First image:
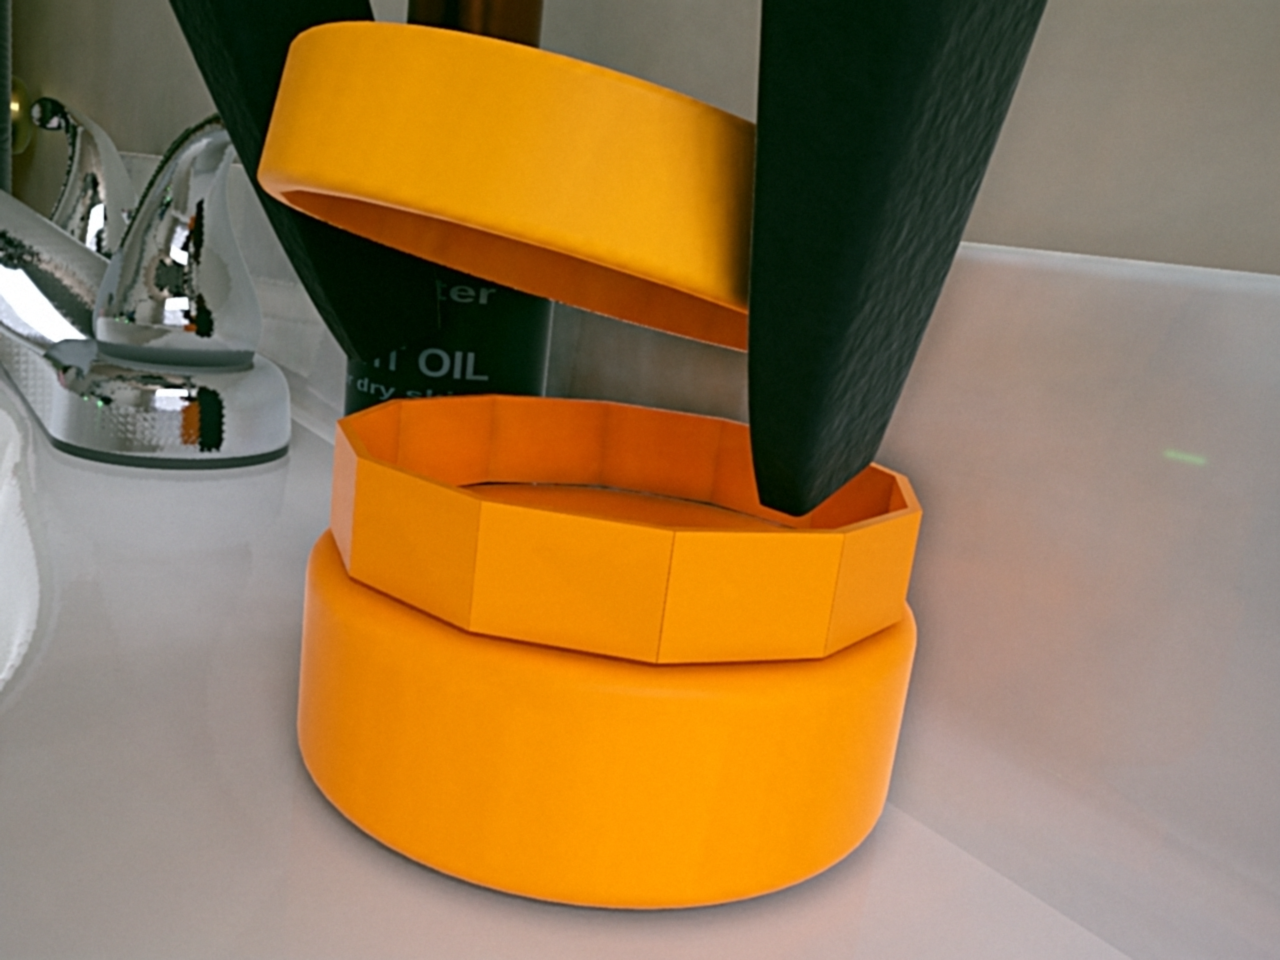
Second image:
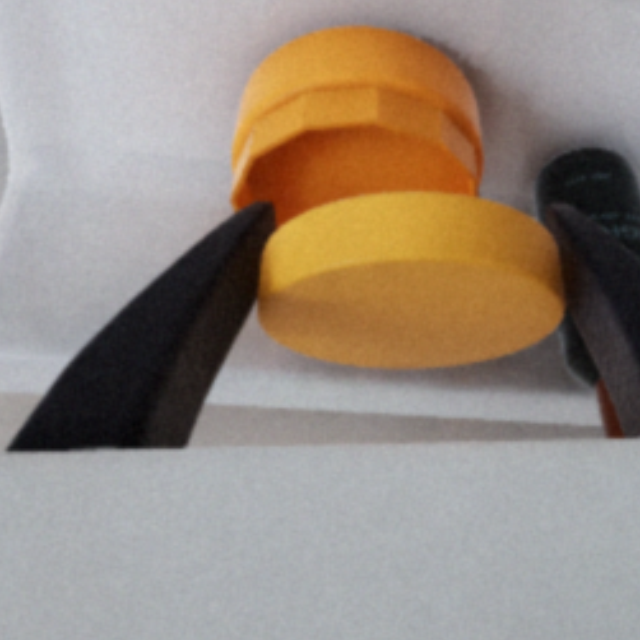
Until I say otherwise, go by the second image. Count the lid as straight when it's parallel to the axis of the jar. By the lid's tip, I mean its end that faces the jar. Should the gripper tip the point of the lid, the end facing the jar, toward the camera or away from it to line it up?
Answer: Away from it
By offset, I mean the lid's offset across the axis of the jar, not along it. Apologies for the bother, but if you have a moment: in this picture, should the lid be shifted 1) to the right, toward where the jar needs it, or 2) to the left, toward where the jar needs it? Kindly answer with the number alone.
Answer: 2
